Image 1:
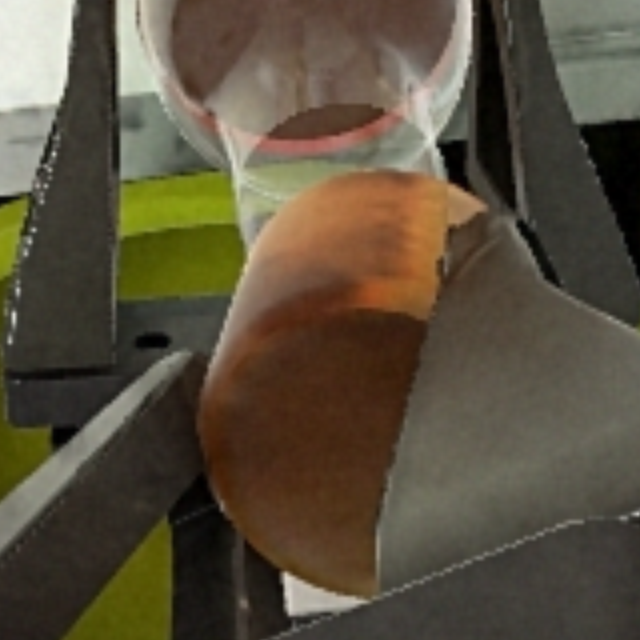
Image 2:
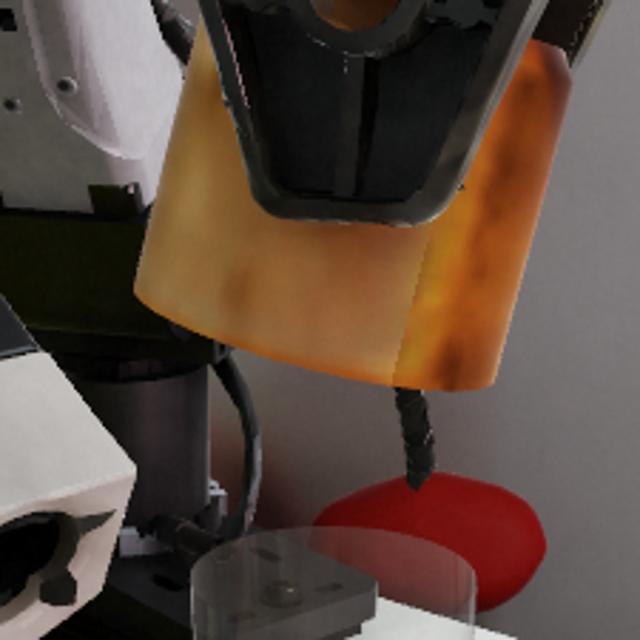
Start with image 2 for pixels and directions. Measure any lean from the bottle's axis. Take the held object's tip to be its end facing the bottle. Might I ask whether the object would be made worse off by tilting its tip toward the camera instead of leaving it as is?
Yes

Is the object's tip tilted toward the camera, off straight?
Yes.

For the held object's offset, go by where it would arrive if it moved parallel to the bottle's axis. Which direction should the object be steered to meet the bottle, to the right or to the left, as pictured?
It should be steered to the right.

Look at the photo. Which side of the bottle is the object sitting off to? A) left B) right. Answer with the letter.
A

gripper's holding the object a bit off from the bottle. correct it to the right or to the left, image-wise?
to the right

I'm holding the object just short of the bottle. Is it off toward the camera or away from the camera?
It's off toward the camera.

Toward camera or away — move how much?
1.7 mm away from the camera.

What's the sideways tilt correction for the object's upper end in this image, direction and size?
Left, 13°

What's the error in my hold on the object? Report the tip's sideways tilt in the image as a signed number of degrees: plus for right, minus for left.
-13°
